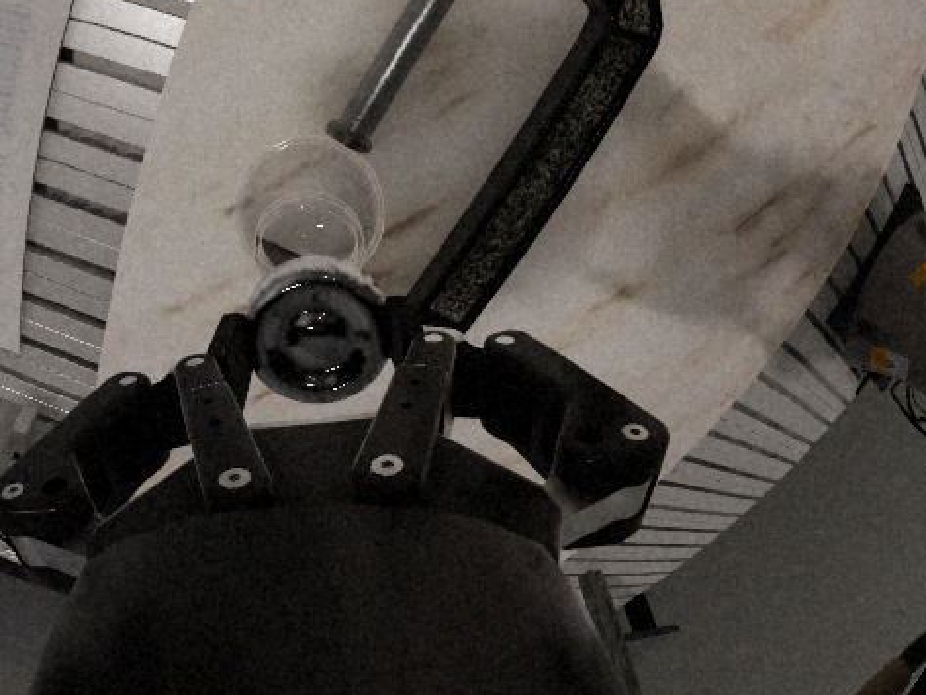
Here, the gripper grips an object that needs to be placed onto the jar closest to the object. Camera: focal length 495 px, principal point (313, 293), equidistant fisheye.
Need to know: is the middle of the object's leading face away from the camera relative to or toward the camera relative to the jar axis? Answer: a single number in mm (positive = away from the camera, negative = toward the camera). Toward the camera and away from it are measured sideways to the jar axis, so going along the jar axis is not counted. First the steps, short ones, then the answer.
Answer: Leading end at (317, 325), jar at (308, 255)
Gap along the axis ≈ 40.6 mm
Pushed straight on, it lands at (316, 270)
Its miss has a component of 14.9 px away from the camera
Scale that way ≈ 2.05 px/mm
Offset = 14.9 / 2.05 = 7.3 mm
Answer: 7.3
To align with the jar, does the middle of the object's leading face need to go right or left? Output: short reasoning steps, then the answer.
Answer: Leading end at (317, 325), jar at (308, 255)
Gap along the axis ≈ 40.6 mm
Pushed straight on, it lands at (316, 270)
Its miss has a component of 7.9 px right
Scale that way ≈ 2.34 px/mm
Offset = 7.9 / 2.34 = 3.4 mm
Answer: Left
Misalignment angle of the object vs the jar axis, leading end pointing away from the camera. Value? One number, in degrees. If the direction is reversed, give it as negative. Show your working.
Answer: Leading end at (317, 325)
10 mm back along its center line: (317, 336)
If it were straight, that would be at (317, 342)
The difference has a component of 5.2 px toward the camera
At about 2.3 px/mm, that's 5.2 / 2.3 = 2.3 mm
Its rear end leans asin(2.3 / 10) = 13° that way, so its leading end points away from the camera
Answer: 13
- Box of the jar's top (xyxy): [252, 203, 364, 302]
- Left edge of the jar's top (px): (252, 256)
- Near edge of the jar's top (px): (308, 203)
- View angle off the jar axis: 28°
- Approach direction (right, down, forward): [0.00, -0.53, 0.85]
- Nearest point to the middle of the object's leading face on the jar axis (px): (307, 309)
